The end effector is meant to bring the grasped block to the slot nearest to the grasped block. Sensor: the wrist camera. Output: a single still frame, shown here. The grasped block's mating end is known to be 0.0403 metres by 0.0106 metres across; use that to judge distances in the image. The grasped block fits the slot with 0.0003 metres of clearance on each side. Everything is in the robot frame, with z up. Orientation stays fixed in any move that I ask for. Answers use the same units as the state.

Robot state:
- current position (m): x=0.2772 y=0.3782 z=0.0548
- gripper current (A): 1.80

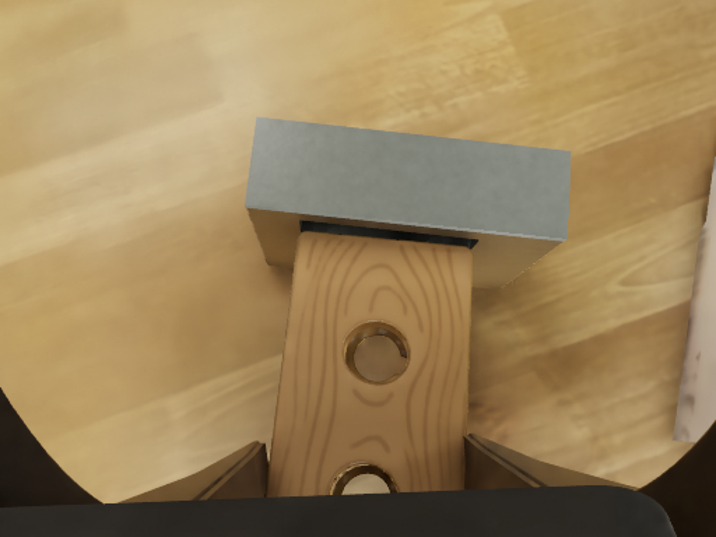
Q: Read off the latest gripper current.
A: 1.80 A
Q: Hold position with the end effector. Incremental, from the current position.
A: x=0.0000 y=0.0000 z=0.0000
